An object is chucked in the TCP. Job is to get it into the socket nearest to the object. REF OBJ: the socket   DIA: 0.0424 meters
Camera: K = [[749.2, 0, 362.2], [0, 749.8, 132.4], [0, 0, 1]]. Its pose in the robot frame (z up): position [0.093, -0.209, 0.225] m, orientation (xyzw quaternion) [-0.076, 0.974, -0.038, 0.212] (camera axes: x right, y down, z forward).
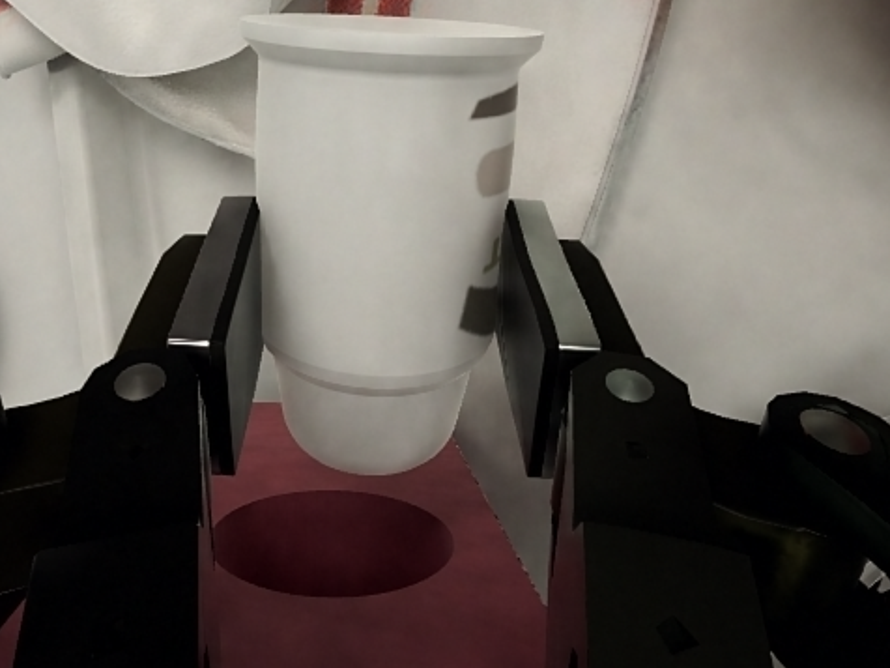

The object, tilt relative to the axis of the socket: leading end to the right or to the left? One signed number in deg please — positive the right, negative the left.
-1
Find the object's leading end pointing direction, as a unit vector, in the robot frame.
[0.00, 0.96, -0.27]
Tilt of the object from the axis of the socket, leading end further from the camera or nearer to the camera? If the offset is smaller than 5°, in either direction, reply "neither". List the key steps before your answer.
If it were straight, the object would be seen about 74° from end-on
It's seen about 56° from end-on
Its back end leans 74 - 56 = 18° nearer to the camera, so its leading end points further from the camera
Answer: Further
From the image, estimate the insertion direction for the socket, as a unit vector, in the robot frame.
[-0.15, 0.99, 0.00]
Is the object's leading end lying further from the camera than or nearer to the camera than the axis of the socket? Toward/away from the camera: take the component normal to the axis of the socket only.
Nearer
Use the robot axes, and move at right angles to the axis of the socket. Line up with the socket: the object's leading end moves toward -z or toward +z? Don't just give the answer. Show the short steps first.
Move to the right ≈ -5.8 mm, along [-0.90, -0.14, -0.41]
Move further from the camera ≈ 3.7 mm, along [0.41, 0.06, -0.91]
z: -5.8 × -0.41 + 3.7 × -0.91 = -1.0 mm
Answer: -z
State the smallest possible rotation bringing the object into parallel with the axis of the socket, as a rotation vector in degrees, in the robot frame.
[15, 2, 8]
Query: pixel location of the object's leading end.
(368, 437)
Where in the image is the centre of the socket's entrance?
(332, 535)
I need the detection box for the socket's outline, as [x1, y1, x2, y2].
[209, 490, 453, 597]
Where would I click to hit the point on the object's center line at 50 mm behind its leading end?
(382, 155)
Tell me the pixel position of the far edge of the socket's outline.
(335, 490)
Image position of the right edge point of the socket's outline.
(453, 538)
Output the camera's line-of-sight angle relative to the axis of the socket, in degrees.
68°
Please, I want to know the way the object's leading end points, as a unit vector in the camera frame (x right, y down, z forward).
[-0.05, 0.98, 0.20]
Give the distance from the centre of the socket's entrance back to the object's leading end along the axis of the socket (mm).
17.7 mm
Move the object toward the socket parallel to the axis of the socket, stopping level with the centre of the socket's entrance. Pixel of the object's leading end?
(365, 545)
